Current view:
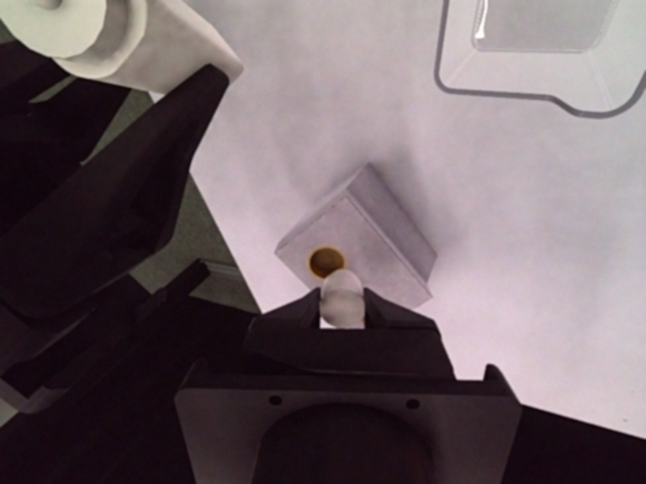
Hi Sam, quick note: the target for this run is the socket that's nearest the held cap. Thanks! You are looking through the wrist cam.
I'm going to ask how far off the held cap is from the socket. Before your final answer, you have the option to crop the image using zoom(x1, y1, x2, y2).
zoom(290, 240, 390, 340)
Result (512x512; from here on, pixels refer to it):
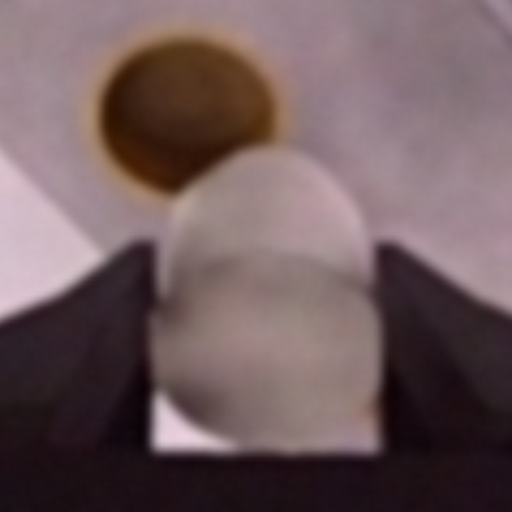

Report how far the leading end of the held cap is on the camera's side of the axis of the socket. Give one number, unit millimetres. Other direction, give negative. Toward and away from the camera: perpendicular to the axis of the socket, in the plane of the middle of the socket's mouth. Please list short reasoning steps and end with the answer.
Leading end at (266, 233), socket at (187, 119)
Gap along the axis ≈ 24.1 mm
Pushed straight in, it lands at (265, 142)
Its miss has a component of 19.2 px further from the camera
Scale that way ≈ 6.38 px/mm
Offset = 19.2 / 6.38 = 3.0 mm
Answer: -3.0

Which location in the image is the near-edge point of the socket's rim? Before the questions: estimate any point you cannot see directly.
(189, 38)

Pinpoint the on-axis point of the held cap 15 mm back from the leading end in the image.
(266, 298)

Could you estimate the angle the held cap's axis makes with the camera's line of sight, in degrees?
31

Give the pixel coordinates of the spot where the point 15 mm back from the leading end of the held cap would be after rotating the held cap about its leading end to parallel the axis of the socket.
(267, 300)
